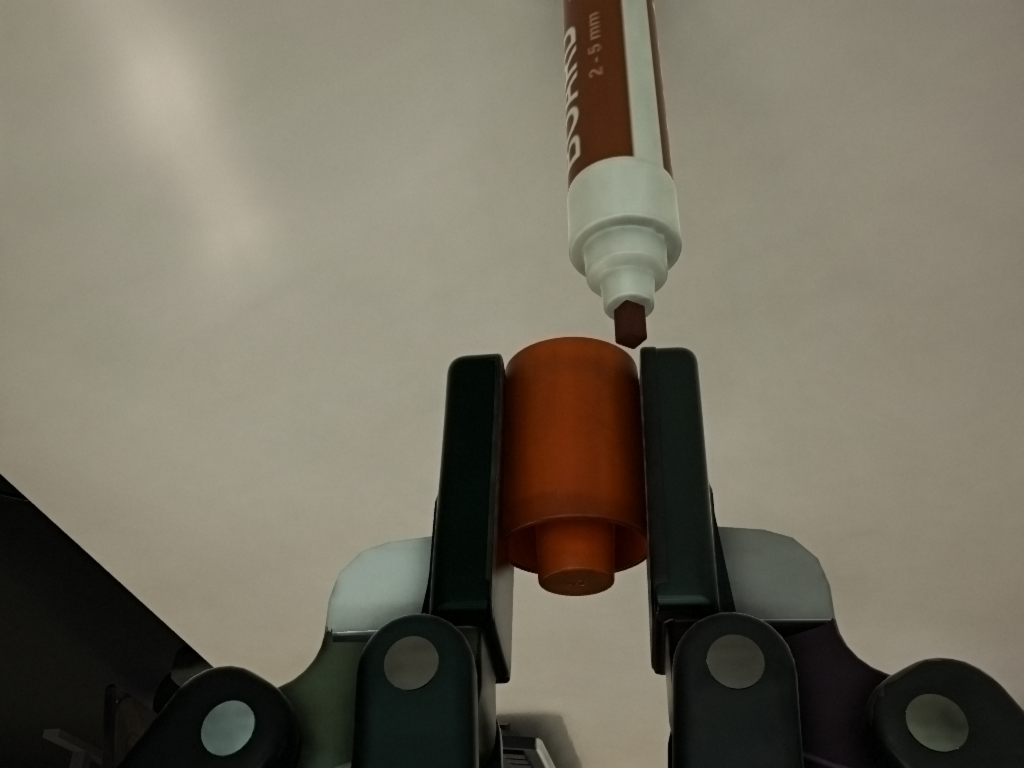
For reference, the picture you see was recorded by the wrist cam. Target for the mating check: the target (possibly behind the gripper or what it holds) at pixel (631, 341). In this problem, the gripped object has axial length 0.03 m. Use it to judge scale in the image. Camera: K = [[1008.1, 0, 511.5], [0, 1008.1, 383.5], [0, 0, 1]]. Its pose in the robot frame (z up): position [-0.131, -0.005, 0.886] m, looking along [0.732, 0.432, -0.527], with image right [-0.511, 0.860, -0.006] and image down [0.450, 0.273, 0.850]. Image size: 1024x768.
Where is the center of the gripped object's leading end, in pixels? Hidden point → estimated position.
[570, 372]

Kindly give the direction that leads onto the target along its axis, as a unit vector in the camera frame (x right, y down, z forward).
[0.01, -0.85, 0.53]

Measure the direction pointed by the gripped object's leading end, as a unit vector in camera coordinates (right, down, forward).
[0.01, -0.85, 0.53]

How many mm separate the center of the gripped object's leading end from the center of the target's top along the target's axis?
10.8 mm

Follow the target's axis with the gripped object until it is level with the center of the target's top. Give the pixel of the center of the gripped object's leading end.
[568, 308]

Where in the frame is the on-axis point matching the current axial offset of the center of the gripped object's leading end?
[635, 403]

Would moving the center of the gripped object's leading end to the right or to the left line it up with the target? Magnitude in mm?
8.8 mm right

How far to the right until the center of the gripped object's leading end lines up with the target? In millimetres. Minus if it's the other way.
8.8

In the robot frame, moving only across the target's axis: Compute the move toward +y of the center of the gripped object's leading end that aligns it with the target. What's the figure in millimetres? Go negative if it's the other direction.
12.5

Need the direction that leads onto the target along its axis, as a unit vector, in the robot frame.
[0.00, 0.00, -1.00]

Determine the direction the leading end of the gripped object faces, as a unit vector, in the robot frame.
[0.00, 0.00, -1.00]

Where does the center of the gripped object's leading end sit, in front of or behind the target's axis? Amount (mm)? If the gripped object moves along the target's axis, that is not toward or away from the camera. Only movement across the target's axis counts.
9.1 mm in front

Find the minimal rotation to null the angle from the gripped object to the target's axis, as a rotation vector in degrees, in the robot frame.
[0, 0, 0]
